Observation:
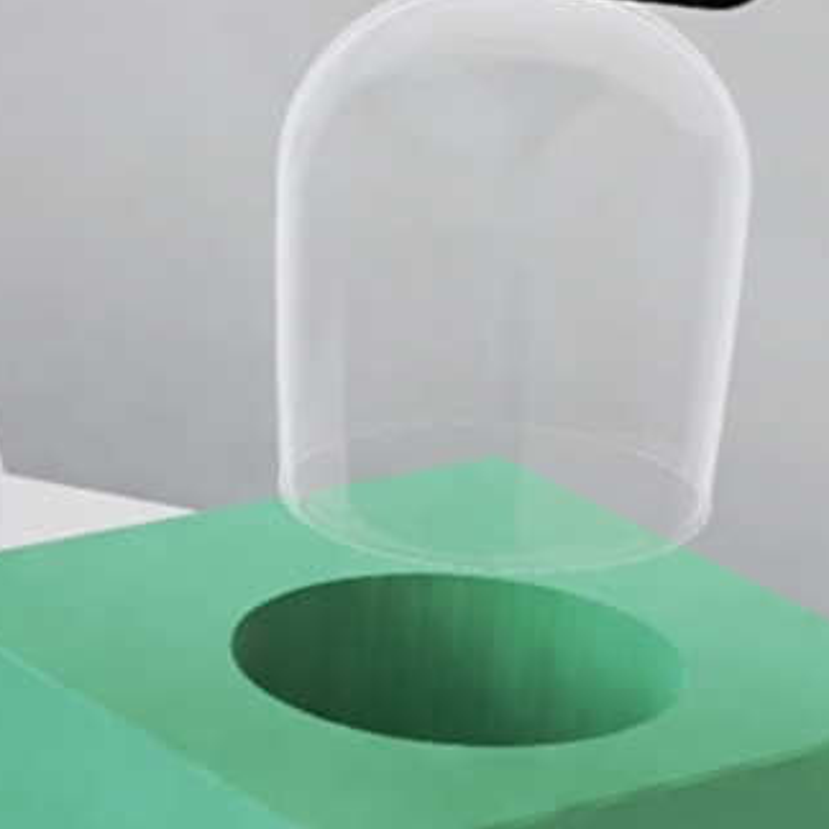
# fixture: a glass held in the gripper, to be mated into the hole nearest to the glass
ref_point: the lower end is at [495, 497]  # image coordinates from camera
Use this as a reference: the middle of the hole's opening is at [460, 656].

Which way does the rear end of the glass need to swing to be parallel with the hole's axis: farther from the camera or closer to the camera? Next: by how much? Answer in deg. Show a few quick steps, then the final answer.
If it were straight, the glass would be seen about 70° from end-on
It's seen about 70° from end-on
Its rear end leans 70 - 70 = 0°
Answer: 0 degrees
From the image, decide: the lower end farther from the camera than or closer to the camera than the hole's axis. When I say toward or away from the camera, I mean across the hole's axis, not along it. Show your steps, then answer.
Lower end at [495, 497], hole at [460, 656]
Gap along the axis ≈ 23.7 mm
Pushed straight in, it lands at [480, 671]
Its miss has a component of 13.2 px closer to the camera
Scale that way ≈ 2.92 px/mm
Offset = 13.2 / 2.92 = 4.5 mm
Answer: closer
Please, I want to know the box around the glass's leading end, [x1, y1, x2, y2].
[279, 423, 710, 576]
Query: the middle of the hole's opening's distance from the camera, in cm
68.0 cm
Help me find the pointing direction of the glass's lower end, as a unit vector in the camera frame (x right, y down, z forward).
[-0.08, 0.94, 0.32]
